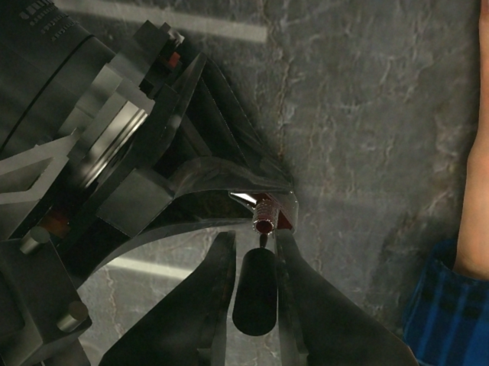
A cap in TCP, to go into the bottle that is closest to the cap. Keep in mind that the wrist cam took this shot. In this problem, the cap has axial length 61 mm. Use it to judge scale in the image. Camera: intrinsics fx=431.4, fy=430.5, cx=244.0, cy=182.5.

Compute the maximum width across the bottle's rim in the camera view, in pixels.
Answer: 16 px

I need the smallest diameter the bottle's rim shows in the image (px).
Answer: 13 px

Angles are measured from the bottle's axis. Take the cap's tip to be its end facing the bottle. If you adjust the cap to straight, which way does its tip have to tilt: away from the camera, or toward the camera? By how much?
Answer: Toward the camera, 10 degrees

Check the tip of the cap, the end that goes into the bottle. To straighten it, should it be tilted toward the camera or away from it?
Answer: Toward the camera

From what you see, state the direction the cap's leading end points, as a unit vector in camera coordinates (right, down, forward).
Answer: [0.09, -0.34, 0.94]

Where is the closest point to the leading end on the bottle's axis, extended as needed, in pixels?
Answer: [263, 228]

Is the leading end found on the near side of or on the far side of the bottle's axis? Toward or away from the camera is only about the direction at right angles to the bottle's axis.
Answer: Far side

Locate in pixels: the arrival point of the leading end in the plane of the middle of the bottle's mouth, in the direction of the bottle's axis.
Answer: [264, 235]

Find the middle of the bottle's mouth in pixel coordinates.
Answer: [263, 227]

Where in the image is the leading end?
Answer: [264, 236]

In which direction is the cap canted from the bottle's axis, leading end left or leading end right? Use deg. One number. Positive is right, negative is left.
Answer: 0

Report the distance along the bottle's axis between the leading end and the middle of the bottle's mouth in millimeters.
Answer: 1.0 mm

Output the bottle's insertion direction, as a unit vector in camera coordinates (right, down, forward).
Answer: [0.12, -0.50, 0.86]

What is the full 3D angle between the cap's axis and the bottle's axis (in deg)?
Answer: 10 degrees
